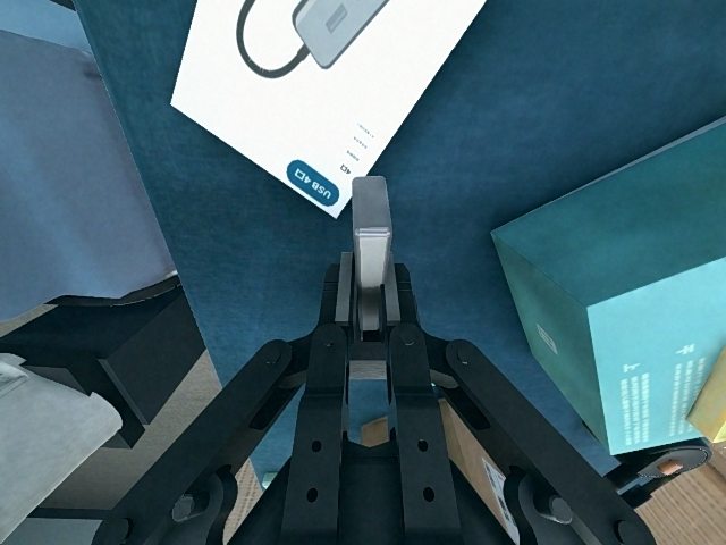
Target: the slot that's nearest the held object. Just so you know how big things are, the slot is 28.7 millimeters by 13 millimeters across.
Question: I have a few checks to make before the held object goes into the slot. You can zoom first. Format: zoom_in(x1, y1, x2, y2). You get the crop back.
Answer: zoom_in(240, 120, 510, 390)
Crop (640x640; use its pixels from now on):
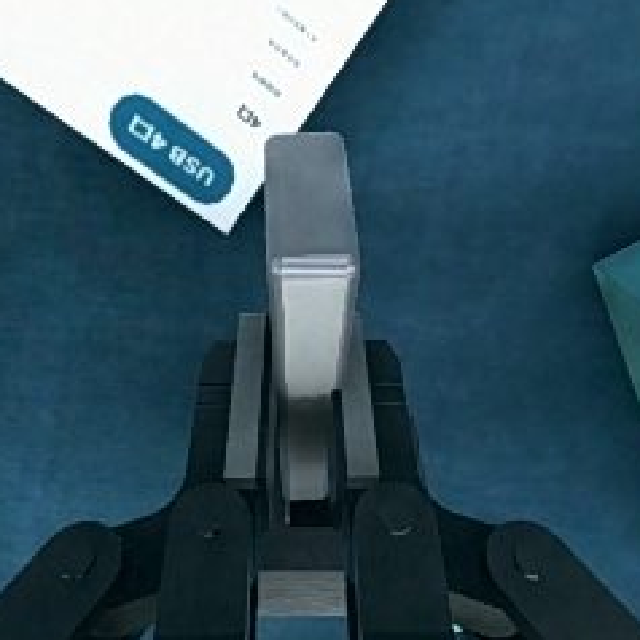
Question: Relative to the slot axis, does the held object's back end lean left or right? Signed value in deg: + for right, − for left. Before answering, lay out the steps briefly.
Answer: Leading end at [303, 453]
50 mm back along its center line: [305, 358]
If it were straight, that would be at [301, 324]
The difference has a component of 3.9 px right
At about 4.75 px/mm, that's 3.9 / 4.75 = 0.8 mm
Its back end leans asin(0.8 / 50) = 1° that way, so its leading end points left
=> 1
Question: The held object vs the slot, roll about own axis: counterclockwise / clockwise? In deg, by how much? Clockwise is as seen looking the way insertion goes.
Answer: Counterclockwise, 2°
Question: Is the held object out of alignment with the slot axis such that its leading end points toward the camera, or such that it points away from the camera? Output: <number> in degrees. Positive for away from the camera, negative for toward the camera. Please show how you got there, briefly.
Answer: Leading end at [303, 453]
50 mm back along its center line: [305, 358]
If it were straight, that would be at [301, 324]
The difference has a component of 31.5 px toward the camera
At about 3.42 px/mm, that's 31.5 / 3.42 = 9.2 mm
Its back end leans asin(9.2 / 50) = 11° that way, so its leading end points away from the camera
=> 11
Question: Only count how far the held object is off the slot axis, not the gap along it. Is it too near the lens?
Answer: No
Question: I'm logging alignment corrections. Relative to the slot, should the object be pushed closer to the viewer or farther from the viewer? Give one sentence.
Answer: It should be pushed closer to the viewer.
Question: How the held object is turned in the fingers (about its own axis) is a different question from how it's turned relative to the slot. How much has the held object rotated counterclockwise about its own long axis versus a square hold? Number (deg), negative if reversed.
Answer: 2
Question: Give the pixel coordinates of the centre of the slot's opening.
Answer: [310, 478]
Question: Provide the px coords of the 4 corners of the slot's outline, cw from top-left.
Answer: [287, 436], [330, 435], [336, 527], [286, 527]
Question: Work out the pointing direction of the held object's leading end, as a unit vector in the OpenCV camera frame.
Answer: [0.01, 0.52, 0.85]
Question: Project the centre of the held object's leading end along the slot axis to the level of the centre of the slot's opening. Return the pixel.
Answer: [303, 459]
